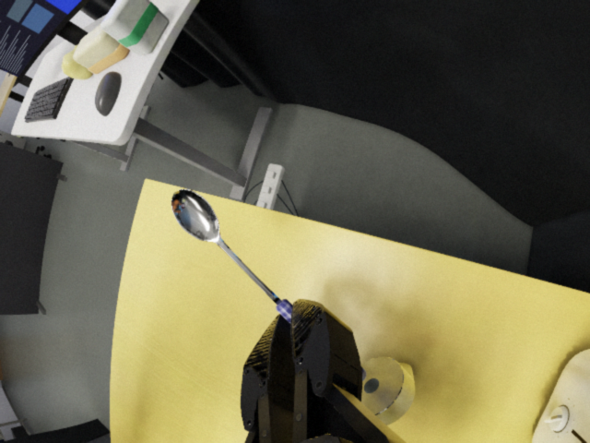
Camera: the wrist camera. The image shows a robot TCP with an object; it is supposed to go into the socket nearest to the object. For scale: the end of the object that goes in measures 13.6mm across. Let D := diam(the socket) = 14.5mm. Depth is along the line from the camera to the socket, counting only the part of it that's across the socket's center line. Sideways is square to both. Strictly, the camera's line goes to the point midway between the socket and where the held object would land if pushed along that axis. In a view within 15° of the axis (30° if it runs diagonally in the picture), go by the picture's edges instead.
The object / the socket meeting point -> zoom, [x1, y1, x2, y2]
[310, 330, 410, 430]
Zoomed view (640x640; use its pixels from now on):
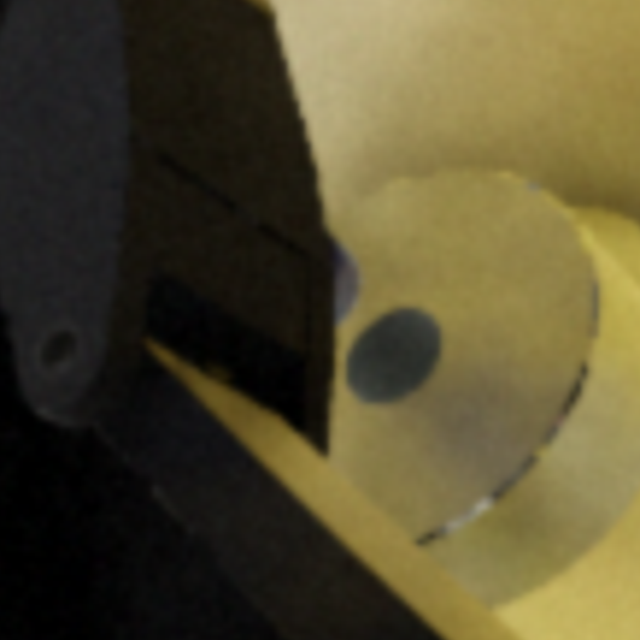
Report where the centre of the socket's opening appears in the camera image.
(392, 355)
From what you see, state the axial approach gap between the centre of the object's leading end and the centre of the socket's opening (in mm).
7.9
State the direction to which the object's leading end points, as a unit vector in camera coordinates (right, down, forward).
[0.68, 0.73, 0.09]
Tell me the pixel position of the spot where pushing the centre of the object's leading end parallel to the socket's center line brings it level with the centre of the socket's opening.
(366, 335)
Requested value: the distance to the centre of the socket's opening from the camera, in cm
25.0 cm
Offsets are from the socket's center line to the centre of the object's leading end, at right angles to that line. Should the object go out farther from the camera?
No
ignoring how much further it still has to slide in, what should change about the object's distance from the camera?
make it closer
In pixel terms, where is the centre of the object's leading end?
(337, 310)
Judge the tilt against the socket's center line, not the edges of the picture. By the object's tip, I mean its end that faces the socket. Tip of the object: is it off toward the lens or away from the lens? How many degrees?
Toward the lens, 9°
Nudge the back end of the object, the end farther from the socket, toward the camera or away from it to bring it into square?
Toward the camera
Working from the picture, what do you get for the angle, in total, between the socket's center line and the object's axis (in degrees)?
9
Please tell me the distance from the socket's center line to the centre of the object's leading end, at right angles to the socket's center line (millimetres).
6.0
